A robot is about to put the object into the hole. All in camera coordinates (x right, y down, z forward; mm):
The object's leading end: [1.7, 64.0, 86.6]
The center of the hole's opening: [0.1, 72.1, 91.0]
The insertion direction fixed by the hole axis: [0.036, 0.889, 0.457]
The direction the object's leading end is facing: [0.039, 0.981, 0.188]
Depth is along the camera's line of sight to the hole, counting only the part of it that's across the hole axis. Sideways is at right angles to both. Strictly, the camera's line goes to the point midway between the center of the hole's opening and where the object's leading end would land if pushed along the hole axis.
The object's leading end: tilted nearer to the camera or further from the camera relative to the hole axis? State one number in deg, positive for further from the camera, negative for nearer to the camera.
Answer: -16
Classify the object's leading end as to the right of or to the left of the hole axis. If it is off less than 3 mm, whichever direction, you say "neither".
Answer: neither
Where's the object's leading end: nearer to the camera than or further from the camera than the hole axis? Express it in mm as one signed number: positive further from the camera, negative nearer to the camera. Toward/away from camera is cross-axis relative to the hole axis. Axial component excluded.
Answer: -0.3
